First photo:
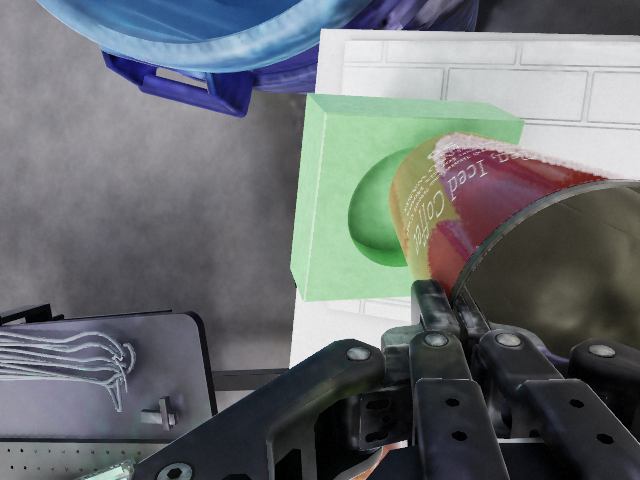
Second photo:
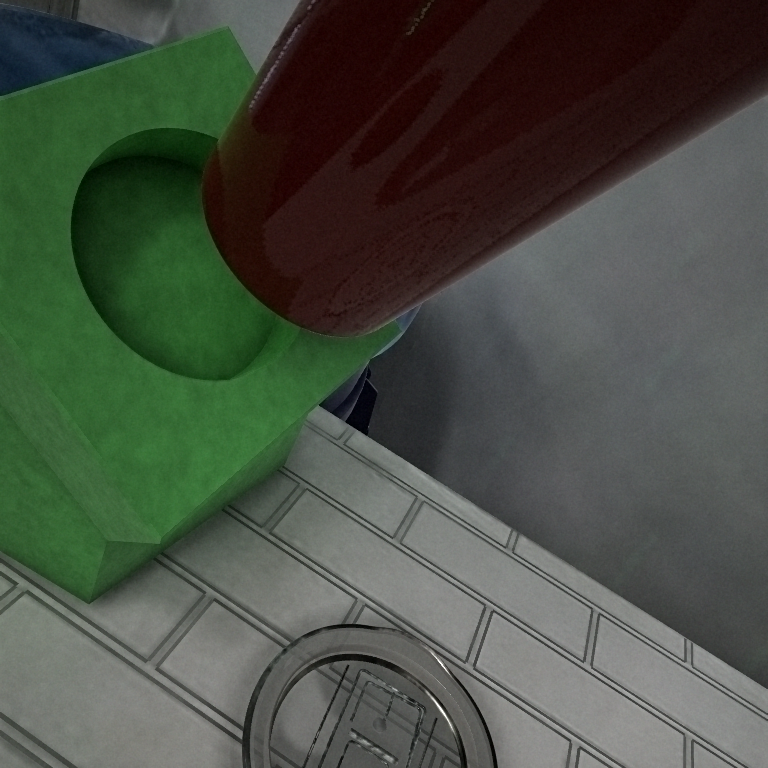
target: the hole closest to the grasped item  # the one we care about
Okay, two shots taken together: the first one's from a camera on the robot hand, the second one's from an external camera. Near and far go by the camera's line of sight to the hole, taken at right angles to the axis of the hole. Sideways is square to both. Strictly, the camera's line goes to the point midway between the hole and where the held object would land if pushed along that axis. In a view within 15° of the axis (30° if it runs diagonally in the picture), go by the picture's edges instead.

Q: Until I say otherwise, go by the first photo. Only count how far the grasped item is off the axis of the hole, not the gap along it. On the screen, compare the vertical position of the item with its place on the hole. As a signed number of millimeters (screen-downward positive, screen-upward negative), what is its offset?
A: -21.0 mm
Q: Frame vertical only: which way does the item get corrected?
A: Toward the bottom
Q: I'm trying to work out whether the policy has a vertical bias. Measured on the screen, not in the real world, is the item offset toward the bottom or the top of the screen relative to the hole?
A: Top
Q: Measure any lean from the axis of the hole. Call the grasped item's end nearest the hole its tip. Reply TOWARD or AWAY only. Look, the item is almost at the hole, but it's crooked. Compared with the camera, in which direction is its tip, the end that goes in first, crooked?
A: AWAY
